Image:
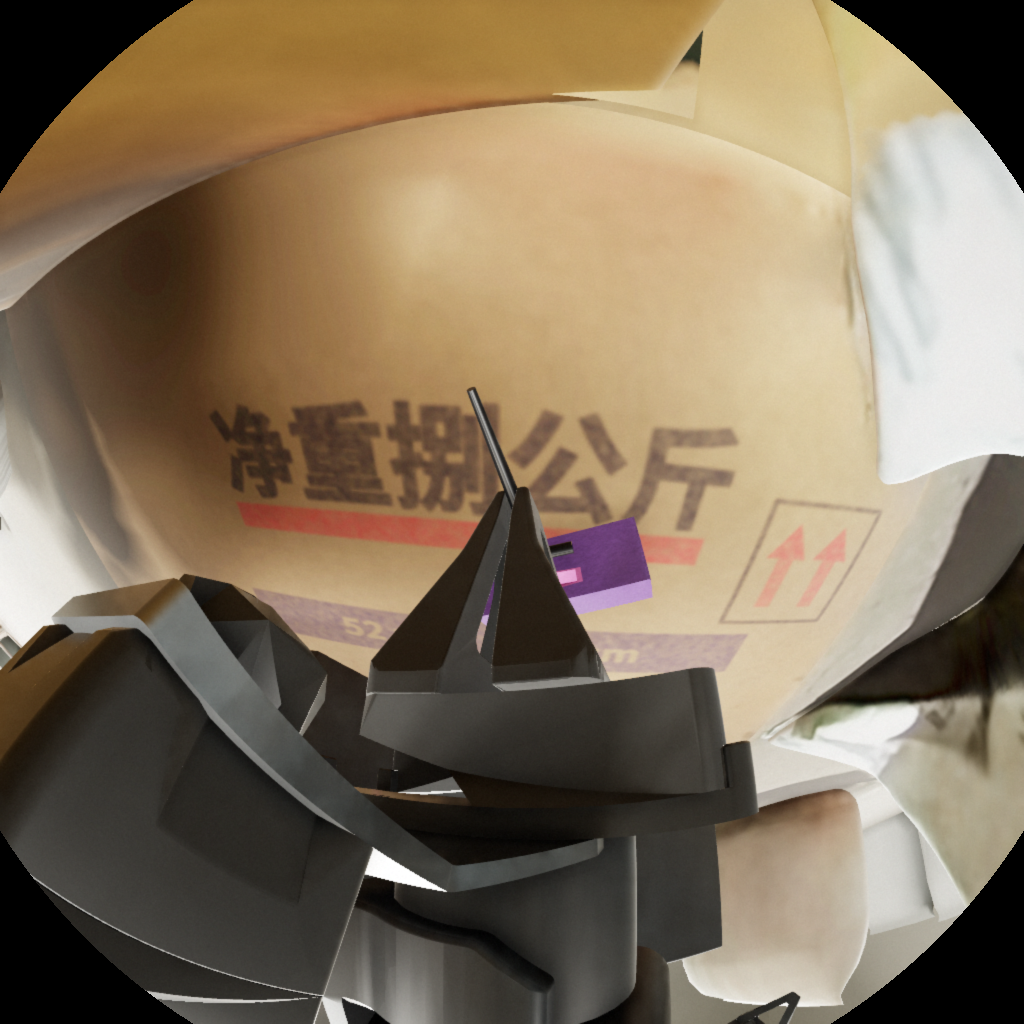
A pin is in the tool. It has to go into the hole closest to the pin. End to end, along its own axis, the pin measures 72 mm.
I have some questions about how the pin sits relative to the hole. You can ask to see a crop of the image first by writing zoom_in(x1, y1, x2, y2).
zoom_in(340, 270, 700, 630)
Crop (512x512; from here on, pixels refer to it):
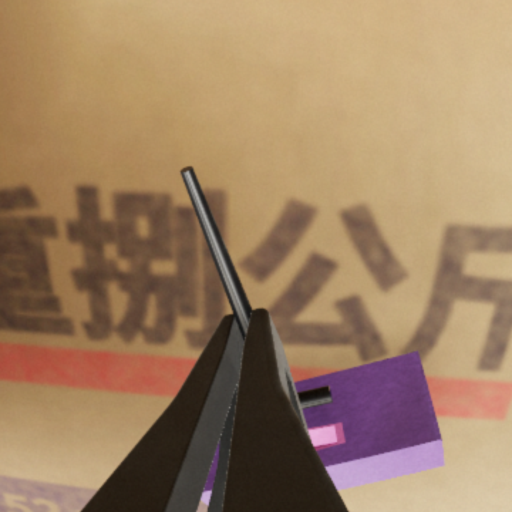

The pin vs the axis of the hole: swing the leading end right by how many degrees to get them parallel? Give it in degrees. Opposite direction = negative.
0.9

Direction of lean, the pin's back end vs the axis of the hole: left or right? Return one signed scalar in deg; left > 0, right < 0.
-0.9

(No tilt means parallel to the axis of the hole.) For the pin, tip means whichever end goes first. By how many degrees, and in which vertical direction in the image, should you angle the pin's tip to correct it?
15.5° up

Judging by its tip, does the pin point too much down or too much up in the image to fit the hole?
down

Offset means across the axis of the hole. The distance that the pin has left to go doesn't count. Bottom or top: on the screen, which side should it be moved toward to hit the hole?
top

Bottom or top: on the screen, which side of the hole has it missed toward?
bottom
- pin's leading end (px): (282, 411)
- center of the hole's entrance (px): (289, 444)
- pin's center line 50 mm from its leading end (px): (221, 258)
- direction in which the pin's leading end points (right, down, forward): [0.30, 0.74, 0.61]
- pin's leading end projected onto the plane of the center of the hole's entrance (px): (304, 446)
